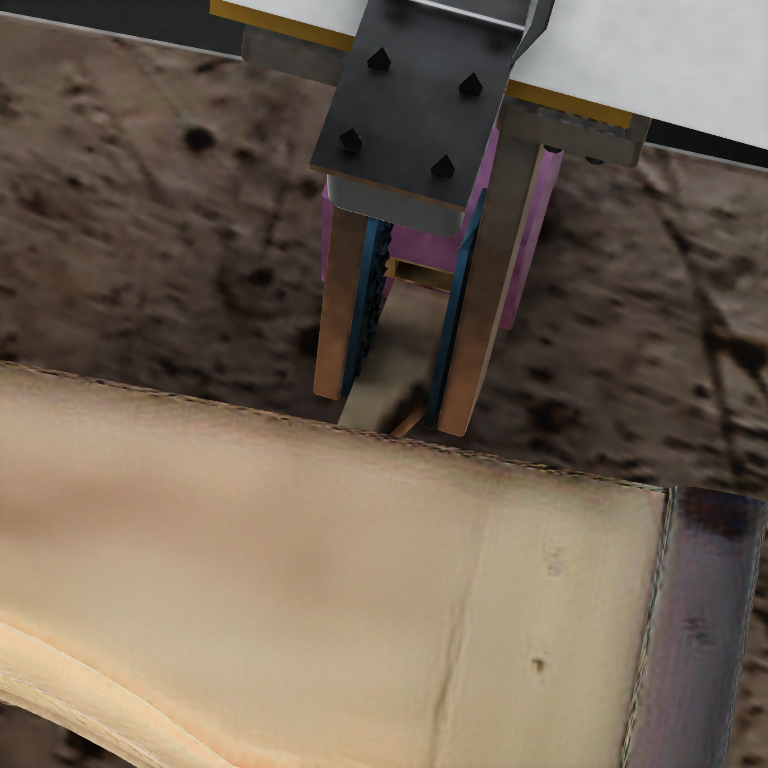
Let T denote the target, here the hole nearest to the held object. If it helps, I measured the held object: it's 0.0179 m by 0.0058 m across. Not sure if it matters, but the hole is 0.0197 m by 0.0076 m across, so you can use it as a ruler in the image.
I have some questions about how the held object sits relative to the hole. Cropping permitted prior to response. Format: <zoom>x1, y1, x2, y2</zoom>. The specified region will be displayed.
<zoom>310, 230, 630, 550</zoom>
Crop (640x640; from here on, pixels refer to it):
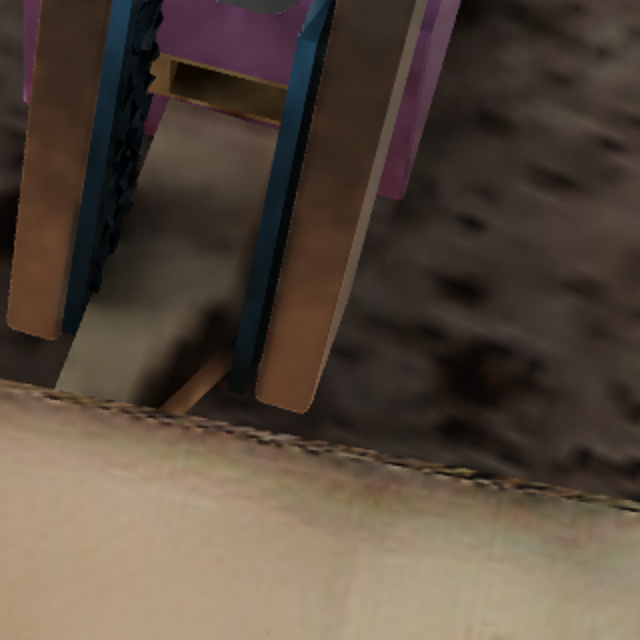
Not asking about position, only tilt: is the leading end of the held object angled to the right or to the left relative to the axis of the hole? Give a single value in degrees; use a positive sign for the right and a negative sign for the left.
3
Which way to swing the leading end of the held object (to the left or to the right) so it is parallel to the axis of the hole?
Left
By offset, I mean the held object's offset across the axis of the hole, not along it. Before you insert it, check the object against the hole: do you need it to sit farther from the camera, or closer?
Closer
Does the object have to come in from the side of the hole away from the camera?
Yes
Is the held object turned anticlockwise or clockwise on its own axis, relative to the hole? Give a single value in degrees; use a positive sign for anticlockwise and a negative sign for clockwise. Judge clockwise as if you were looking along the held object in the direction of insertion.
-2
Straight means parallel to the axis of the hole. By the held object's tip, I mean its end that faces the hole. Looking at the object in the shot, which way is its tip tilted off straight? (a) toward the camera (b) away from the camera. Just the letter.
b
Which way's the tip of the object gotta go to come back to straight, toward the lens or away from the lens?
Toward
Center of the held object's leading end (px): (241, 138)
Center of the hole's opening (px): (252, 97)
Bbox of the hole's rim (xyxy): [168, 59, 338, 135]
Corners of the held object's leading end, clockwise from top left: (169, 97), (320, 142), (312, 178), (162, 133)
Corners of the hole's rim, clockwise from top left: (170, 59), (338, 102), (334, 135), (168, 92)
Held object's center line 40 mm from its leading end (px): (146, 381)
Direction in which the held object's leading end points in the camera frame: [0.27, -0.68, 0.68]
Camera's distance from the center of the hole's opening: 47.2 cm
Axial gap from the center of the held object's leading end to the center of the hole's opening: 5 mm
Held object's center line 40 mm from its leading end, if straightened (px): (145, 444)
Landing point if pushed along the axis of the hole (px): (252, 101)
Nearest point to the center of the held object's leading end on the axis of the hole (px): (241, 135)
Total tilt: 17 degrees
